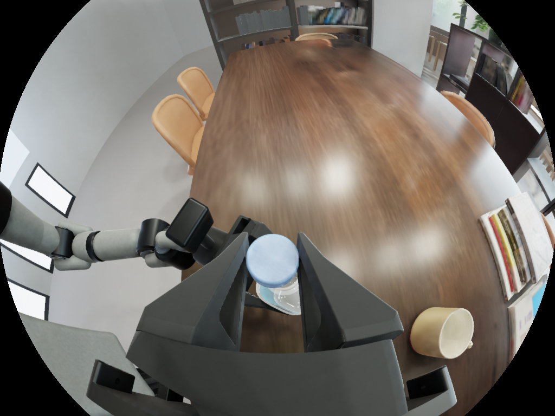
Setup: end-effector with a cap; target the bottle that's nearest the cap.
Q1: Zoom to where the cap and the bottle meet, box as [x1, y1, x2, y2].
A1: [240, 230, 340, 330]
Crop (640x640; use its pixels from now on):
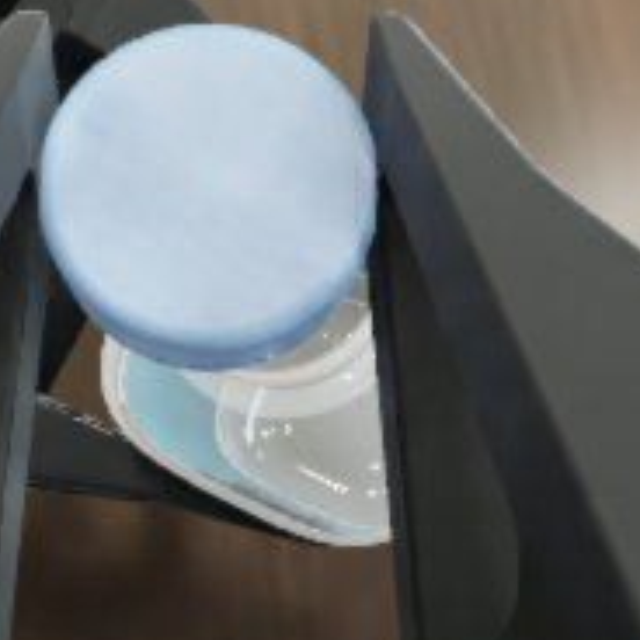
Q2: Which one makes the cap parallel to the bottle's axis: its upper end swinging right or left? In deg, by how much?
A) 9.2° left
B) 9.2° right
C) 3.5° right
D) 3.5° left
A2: A
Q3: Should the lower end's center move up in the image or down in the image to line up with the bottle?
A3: down
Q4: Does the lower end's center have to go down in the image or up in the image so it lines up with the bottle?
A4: down
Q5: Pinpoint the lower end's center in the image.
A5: (210, 220)
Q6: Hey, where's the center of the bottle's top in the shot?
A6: (265, 255)
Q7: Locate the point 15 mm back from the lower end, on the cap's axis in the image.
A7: (208, 179)
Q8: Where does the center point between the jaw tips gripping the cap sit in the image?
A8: (209, 61)
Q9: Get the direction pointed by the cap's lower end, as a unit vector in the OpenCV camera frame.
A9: [-0.01, 0.51, 0.86]
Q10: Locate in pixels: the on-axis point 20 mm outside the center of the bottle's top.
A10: (236, 211)
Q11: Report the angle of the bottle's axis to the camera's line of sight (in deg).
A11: 14.1°
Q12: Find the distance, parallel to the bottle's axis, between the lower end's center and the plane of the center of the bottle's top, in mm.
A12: Can't tell exactly when looking along the axis: probably 5 to 19 mm. A look from the side would help.
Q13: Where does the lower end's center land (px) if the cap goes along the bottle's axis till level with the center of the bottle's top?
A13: (226, 243)
